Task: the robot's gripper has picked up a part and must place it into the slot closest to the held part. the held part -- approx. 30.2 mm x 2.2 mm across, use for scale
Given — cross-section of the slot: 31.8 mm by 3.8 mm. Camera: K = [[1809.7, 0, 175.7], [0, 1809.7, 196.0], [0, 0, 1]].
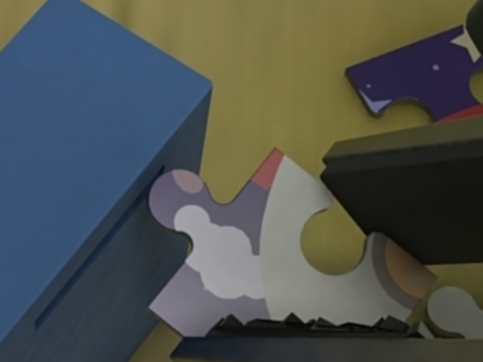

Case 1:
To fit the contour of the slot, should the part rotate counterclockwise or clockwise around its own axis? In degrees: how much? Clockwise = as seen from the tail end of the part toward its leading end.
clockwise, 13°
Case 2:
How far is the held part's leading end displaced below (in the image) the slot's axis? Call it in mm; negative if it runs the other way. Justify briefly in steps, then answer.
Leading end at (153,181), slot at (101,246)
Gap along the axis ≈ 1.3 mm
Pushed straight in, it lands at (146,176)
Its miss has a component of 83.0 px up in the image
Scale that way ≈ 6.96 px/mm
Offset = 83.0 / 6.96 = 11.9 mm
So: -11.9
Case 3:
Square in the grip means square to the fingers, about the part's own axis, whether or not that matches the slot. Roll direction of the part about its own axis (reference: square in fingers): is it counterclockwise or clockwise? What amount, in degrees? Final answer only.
counterclockwise, 12°
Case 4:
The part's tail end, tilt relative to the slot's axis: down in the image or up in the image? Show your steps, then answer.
Leading end at (153,181)
20 mm back along its center line: (262,268)
If it were straight, that would be at (269,255)
The difference has a component of 14.6 px down in the image
At about 7.03 px/mm, that's 14.6 / 7.03 = 2.1 mm
Its tail end leans asin(2.1 / 20) = 6° that way, so its leading end points up in the image
So: down
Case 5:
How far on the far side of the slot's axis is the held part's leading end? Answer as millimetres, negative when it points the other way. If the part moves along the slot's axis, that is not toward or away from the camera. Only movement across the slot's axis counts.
0.2
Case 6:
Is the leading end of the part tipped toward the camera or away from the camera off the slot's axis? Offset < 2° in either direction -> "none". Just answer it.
toward
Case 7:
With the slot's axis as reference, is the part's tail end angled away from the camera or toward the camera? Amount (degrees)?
away, 12°
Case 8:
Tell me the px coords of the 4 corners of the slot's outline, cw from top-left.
(165,163), (163,176), (34,333), (34,321)
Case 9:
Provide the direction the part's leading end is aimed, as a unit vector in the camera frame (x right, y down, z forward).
[-0.78, -0.62, 0.02]
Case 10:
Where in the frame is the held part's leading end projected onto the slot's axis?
(108,251)
